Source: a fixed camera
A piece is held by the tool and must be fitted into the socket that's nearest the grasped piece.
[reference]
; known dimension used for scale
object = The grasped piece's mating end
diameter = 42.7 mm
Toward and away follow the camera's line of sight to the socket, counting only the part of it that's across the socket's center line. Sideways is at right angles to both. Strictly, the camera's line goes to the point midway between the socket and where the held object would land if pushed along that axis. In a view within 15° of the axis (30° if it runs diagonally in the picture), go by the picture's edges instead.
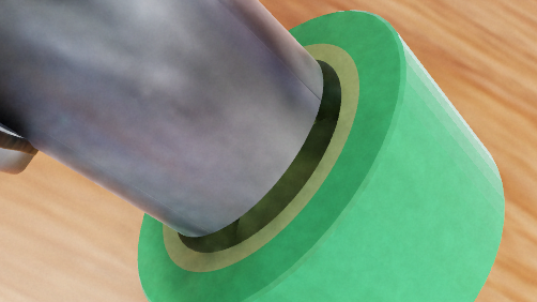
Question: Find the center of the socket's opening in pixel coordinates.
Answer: (250, 150)
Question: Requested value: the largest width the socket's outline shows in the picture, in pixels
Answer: 230
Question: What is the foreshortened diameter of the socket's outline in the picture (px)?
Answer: 109
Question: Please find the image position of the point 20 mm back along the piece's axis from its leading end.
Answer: (155, 74)
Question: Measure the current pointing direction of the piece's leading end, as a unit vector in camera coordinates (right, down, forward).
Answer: [0.63, 0.48, 0.61]
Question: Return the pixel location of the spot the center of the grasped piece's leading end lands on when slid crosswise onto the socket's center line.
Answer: (235, 138)
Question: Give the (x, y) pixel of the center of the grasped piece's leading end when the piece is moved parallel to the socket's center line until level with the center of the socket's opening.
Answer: (256, 154)
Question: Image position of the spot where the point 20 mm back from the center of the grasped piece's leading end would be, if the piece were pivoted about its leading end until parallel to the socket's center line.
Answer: (156, 74)
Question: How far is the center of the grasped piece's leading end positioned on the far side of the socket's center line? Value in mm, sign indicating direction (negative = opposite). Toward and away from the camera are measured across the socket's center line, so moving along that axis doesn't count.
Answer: -3
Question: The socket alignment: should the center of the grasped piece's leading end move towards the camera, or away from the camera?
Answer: away
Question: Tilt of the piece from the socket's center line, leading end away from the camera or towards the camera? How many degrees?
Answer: 2° towards
